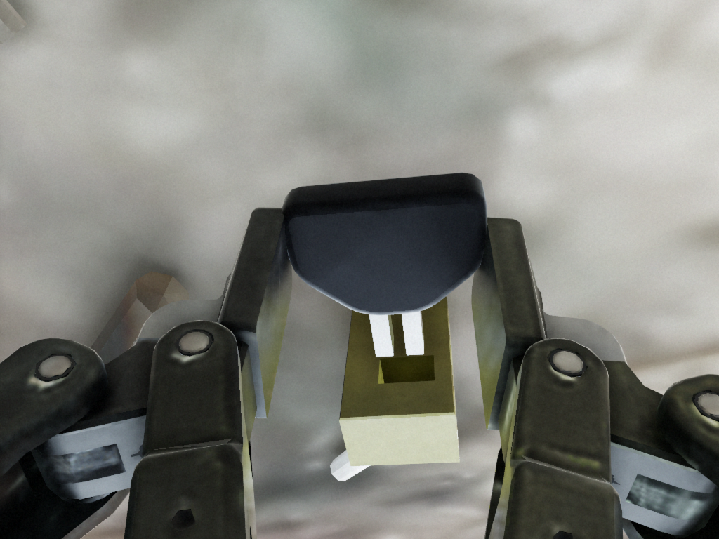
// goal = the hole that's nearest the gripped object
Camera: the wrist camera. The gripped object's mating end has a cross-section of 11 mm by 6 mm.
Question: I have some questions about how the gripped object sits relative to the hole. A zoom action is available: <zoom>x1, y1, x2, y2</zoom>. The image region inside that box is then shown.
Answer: <zoom>240, 180, 540, 480</zoom>
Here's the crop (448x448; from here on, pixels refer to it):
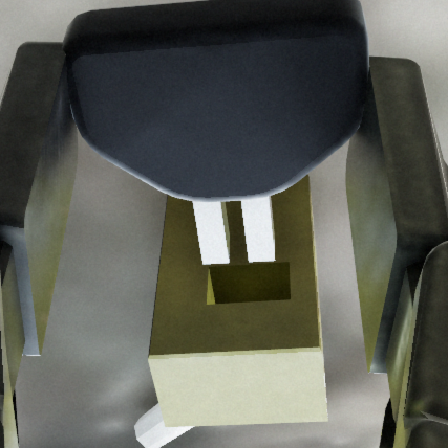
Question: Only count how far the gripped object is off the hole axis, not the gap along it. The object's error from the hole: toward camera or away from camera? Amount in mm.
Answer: Toward camera, 4.8 mm.
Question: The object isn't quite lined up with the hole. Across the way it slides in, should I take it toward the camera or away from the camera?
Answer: away
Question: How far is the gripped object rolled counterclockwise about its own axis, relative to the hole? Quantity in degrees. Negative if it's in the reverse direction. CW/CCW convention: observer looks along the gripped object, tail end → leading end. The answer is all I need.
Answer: 0
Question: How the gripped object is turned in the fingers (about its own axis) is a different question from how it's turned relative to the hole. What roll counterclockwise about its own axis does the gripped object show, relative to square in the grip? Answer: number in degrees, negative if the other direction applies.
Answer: -1
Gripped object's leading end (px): (239, 248)
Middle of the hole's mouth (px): (248, 282)
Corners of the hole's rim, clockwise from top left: (208, 266), (289, 261), (290, 299), (206, 304)
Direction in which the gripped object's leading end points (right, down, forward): [0.13, 0.80, 0.59]
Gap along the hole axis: 12.3 mm
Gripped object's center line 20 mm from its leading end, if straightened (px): (223, 146)
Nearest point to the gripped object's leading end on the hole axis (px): (240, 227)
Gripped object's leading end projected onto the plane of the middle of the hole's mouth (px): (247, 304)
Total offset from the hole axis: 4.8 mm
